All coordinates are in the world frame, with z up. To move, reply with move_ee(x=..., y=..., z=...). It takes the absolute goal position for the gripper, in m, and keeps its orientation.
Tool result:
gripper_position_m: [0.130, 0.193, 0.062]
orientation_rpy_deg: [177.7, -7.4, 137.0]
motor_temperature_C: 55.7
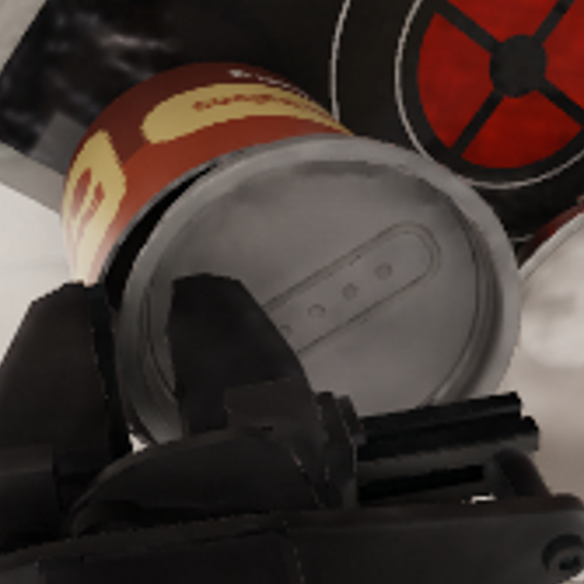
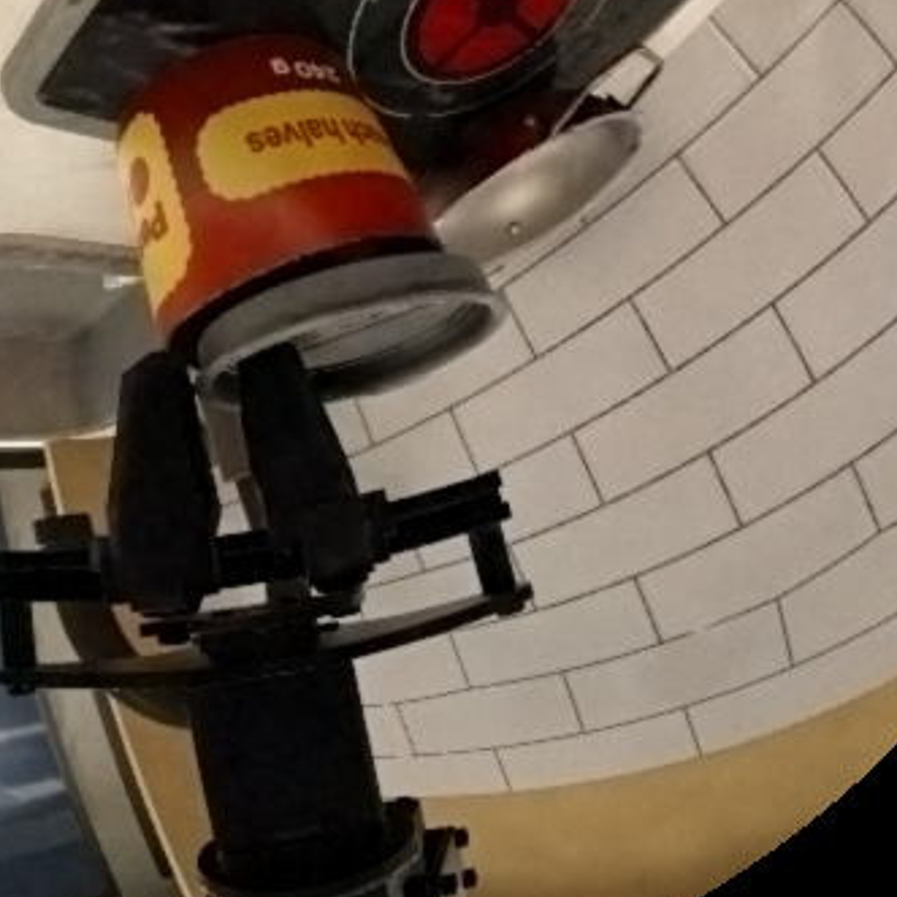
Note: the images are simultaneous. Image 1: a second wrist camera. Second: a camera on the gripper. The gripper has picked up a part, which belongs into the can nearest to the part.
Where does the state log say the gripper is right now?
[0.130, 0.193, 0.062]
